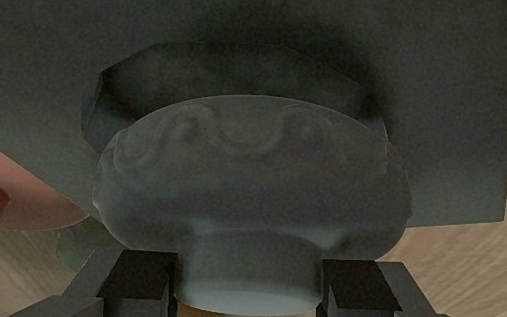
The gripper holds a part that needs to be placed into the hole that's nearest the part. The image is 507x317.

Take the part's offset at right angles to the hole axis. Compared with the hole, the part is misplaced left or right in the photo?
Right

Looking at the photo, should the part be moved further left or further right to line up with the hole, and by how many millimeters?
Further left, 5.0 mm

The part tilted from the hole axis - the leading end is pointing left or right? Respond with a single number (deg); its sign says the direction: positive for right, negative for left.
-1

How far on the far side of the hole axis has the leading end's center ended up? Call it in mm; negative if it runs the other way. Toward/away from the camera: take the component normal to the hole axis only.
0.5

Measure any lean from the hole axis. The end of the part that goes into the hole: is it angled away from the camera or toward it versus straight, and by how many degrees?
Toward the camera, 4°

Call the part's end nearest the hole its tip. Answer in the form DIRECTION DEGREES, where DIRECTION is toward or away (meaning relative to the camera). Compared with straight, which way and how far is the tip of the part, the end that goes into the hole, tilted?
toward 4

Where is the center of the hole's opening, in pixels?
(232, 144)

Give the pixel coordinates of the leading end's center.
(254, 160)

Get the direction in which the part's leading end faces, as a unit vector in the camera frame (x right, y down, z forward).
[0.05, -0.77, 0.64]

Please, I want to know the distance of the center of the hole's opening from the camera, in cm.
9.9 cm

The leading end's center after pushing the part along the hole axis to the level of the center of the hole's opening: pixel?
(255, 147)

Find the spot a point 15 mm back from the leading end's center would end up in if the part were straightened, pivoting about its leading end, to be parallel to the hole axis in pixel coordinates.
(249, 232)
